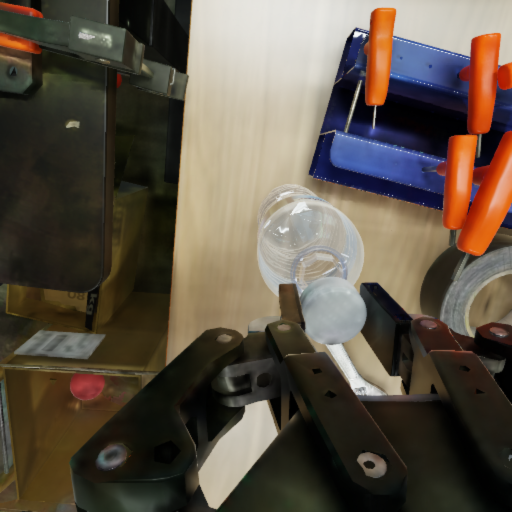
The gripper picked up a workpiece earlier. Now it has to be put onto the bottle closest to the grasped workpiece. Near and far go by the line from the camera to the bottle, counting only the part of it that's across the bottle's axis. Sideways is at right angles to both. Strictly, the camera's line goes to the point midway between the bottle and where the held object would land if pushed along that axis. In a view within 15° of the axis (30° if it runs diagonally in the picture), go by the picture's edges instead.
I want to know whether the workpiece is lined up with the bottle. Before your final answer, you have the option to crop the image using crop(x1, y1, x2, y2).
crop(260, 250, 370, 360)
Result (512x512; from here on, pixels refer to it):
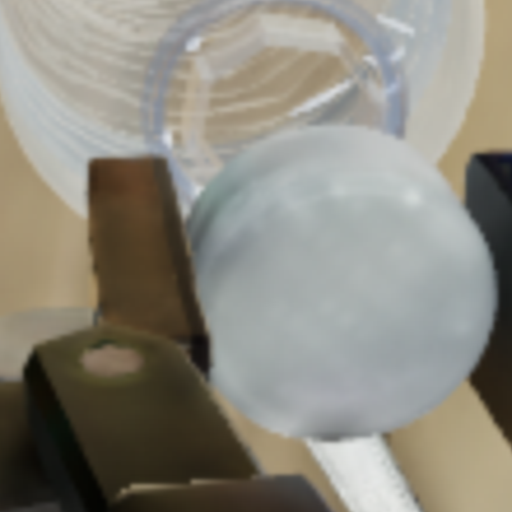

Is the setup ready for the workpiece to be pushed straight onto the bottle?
No. Tilt the workpiece's rear end 8.1° nearer to the camera, pivoting on its leading end. Move the workpiece 2 mm to the right. Then push it straight on.

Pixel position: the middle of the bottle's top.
[287, 129]

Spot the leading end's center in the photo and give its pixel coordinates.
[319, 257]

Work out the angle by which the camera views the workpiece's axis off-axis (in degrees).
32.8°

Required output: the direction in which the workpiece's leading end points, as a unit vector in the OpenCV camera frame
[-0.03, -0.40, 0.92]

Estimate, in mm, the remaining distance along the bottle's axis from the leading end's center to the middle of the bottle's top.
29 mm

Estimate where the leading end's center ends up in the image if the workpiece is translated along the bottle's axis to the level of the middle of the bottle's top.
[275, 150]

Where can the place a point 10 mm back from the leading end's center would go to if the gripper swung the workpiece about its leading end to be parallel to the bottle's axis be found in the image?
[338, 302]
